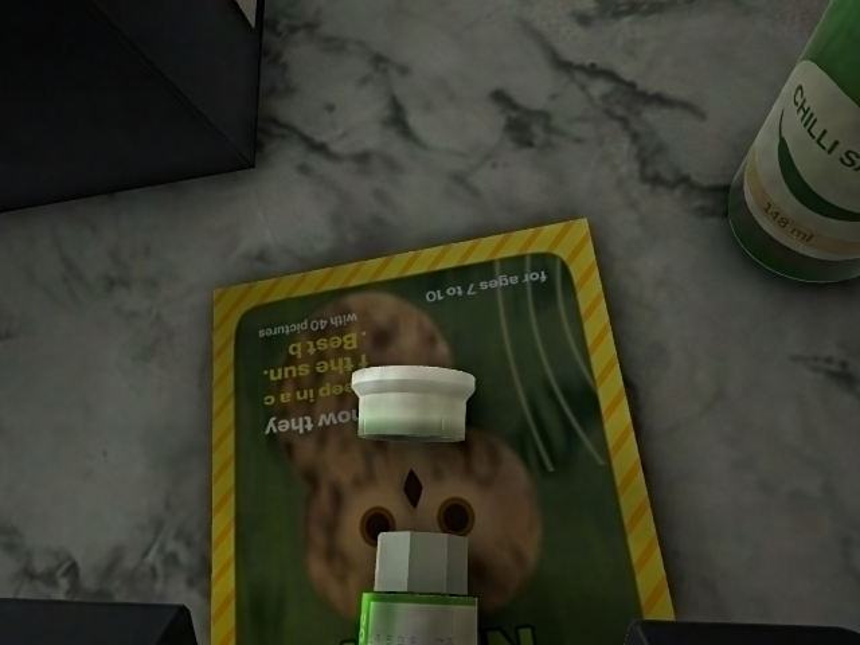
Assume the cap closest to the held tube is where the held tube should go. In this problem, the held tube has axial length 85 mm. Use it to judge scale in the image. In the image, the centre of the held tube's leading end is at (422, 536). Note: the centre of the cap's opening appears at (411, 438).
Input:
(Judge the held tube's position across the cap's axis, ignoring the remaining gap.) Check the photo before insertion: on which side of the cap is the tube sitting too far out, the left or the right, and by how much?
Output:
The right, 3.7 mm
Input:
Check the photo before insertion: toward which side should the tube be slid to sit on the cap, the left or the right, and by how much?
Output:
The left, 3.7 mm
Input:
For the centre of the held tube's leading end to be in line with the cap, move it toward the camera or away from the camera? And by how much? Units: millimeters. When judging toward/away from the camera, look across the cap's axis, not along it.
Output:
Hard to tell from this view: somewhere between 3.0 mm toward and 21.0 mm away. A closer look or another angle would help.
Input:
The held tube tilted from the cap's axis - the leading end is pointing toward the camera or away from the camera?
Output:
Away
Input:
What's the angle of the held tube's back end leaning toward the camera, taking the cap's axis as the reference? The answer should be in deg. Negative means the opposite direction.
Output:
11
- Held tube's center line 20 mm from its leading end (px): (418, 622)
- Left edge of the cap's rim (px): (364, 437)
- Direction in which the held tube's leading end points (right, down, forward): [0.04, -0.90, 0.44]
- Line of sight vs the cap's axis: 87 degrees
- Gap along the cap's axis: 24.8 mm
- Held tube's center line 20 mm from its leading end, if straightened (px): (419, 620)
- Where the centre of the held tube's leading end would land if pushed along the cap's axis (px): (425, 439)
